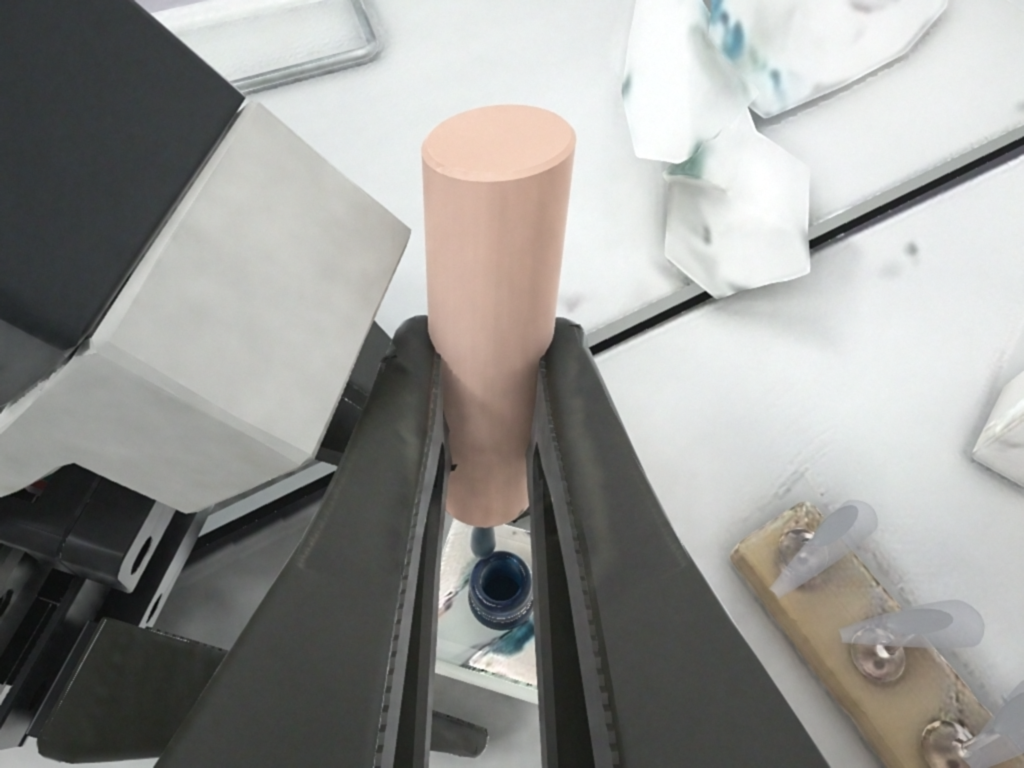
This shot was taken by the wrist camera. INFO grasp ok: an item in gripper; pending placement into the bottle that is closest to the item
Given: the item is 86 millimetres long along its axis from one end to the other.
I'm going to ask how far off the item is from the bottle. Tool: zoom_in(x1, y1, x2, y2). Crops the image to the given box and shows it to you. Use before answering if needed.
zoom_in(390, 480, 570, 660)
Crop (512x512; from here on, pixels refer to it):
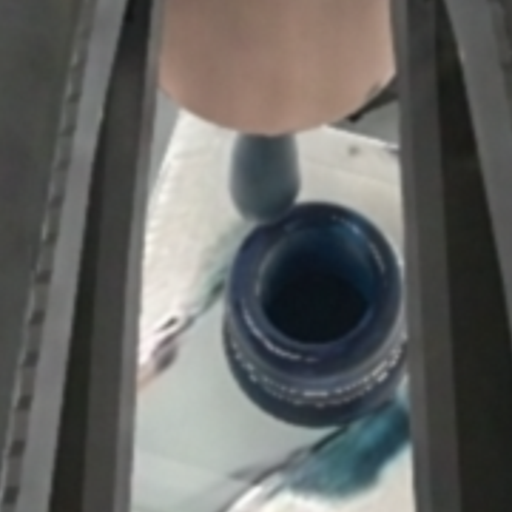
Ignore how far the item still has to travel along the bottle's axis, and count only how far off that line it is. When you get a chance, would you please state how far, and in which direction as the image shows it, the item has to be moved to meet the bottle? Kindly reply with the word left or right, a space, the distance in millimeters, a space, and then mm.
right 3 mm
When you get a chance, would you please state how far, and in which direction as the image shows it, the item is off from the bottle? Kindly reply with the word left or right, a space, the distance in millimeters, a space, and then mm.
left 3 mm
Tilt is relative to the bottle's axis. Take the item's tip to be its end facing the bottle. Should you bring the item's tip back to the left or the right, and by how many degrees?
The right, 3°
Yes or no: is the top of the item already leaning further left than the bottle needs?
no
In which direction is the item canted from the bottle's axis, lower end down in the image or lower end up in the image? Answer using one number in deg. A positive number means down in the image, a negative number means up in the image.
8
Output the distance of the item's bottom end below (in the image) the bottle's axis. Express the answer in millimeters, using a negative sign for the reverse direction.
-4
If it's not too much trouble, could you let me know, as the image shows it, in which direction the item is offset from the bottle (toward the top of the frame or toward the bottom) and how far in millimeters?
Toward the top of the frame, 4 mm
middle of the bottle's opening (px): (315, 283)
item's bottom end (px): (263, 199)
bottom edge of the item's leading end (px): (262, 232)
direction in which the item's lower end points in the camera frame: [-0.05, 0.61, 0.79]
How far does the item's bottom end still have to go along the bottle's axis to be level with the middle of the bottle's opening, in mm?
Hard to tell when looking along the axis: roughly 2 to 16 mm. A side view would settle it.
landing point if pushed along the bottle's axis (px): (266, 219)
